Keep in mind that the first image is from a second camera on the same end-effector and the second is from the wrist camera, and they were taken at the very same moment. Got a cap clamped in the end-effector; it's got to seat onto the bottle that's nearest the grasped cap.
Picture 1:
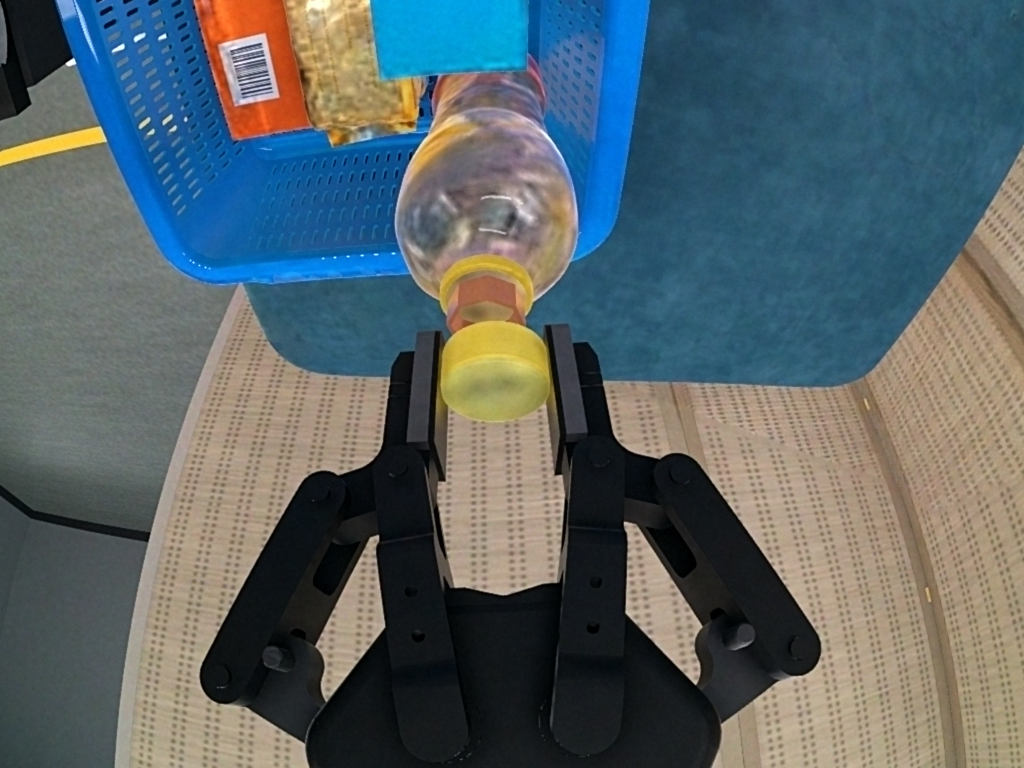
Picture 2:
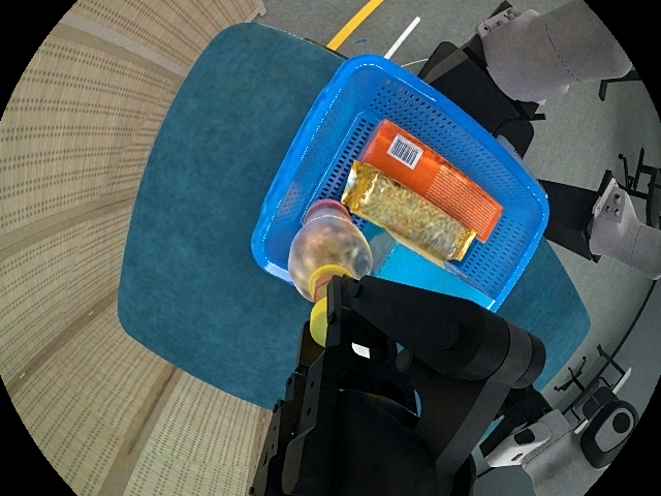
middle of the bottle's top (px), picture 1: [486, 325]
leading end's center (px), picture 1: [494, 354]
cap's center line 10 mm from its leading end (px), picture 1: [495, 383]
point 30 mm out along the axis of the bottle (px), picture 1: [486, 407]
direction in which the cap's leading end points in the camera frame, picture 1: [-0.03, -0.80, 0.60]
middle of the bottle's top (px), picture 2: [332, 296]
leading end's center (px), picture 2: [336, 315]
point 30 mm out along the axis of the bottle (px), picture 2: [334, 326]
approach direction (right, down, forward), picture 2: [-0.03, -0.33, 0.94]
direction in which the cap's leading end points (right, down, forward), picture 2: [-0.03, -0.34, 0.94]
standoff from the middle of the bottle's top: 14.6 mm
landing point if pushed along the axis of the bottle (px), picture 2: [335, 302]
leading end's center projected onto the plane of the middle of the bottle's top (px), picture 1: [494, 317]

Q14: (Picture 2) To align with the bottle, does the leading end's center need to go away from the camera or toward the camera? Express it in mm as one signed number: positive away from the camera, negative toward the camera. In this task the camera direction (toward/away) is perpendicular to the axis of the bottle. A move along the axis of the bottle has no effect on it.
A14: -4.1

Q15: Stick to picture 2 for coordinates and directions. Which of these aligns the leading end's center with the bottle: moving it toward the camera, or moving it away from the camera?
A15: toward

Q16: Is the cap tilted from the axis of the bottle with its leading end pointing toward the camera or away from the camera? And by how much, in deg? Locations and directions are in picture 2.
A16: 0°

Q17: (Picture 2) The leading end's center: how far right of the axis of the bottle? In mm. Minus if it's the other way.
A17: 1.7

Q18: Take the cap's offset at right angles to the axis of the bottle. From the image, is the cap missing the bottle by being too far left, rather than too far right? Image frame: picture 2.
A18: No
